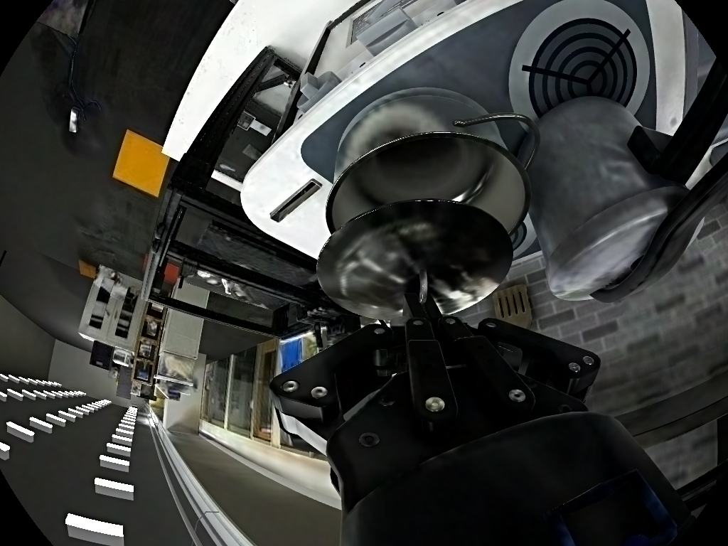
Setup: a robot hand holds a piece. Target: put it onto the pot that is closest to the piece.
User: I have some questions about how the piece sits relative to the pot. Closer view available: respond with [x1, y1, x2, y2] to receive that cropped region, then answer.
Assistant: [250, 90, 610, 450]
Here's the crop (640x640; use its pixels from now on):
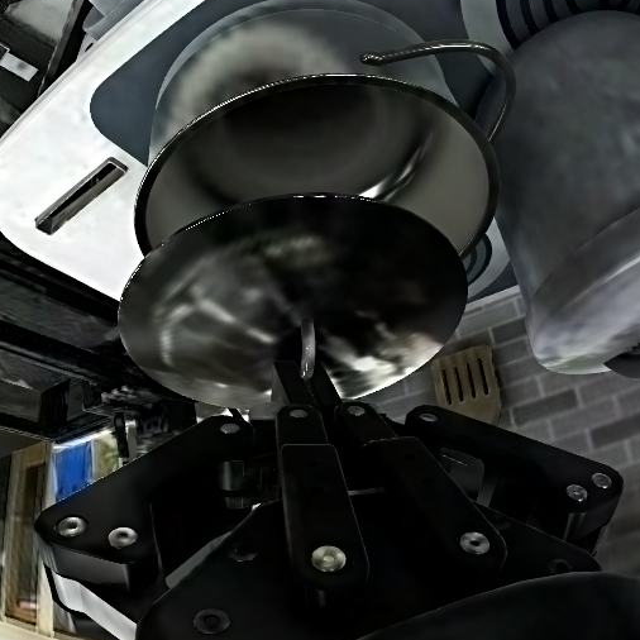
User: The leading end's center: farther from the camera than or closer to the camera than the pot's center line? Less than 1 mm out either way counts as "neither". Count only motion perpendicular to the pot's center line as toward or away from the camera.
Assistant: farther
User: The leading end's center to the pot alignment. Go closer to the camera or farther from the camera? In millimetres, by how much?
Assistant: 22.4 mm closer
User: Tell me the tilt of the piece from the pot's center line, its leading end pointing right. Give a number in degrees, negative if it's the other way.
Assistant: -1
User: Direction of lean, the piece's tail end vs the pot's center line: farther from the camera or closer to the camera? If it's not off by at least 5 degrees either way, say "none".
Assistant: closer
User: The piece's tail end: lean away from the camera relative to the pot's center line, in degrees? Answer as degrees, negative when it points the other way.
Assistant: -7
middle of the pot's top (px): (323, 232)
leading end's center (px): (296, 329)
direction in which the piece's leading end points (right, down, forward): [0.00, -0.81, 0.58]
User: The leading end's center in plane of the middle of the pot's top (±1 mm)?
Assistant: no
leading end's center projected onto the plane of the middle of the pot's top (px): (290, 275)
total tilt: 7 degrees
